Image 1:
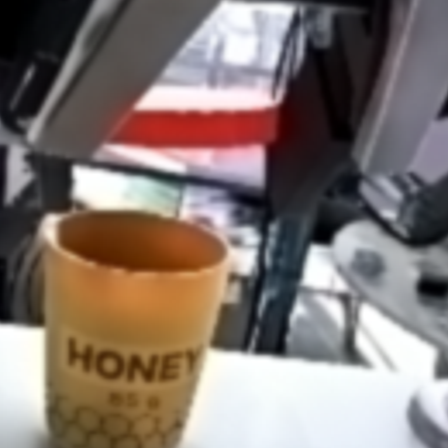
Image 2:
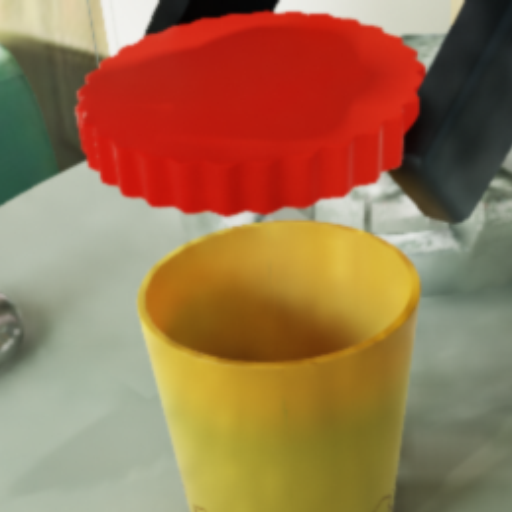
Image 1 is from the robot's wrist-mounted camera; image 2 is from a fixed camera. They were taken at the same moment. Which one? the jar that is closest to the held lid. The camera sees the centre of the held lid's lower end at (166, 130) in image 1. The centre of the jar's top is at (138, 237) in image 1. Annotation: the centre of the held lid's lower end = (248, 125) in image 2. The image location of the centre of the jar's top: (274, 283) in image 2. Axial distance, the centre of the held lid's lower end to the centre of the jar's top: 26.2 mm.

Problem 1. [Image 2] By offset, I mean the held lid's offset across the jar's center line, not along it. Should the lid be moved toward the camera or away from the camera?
toward the camera
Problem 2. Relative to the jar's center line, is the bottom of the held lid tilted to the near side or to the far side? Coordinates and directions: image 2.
far side
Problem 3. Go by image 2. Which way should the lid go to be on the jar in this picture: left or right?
right
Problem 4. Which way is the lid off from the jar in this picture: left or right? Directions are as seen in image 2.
left
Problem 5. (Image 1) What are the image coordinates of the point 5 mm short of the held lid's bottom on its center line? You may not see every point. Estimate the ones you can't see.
(167, 108)
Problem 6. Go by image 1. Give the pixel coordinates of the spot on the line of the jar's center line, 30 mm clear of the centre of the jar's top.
(153, 112)
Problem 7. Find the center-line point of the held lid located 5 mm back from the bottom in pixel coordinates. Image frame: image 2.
(247, 94)
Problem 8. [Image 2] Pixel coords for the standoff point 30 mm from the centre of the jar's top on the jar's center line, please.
(261, 106)
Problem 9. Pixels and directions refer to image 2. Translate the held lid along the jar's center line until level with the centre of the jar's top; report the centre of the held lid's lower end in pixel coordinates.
(261, 276)
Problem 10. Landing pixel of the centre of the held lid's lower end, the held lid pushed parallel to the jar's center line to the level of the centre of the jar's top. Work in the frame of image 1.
(152, 239)
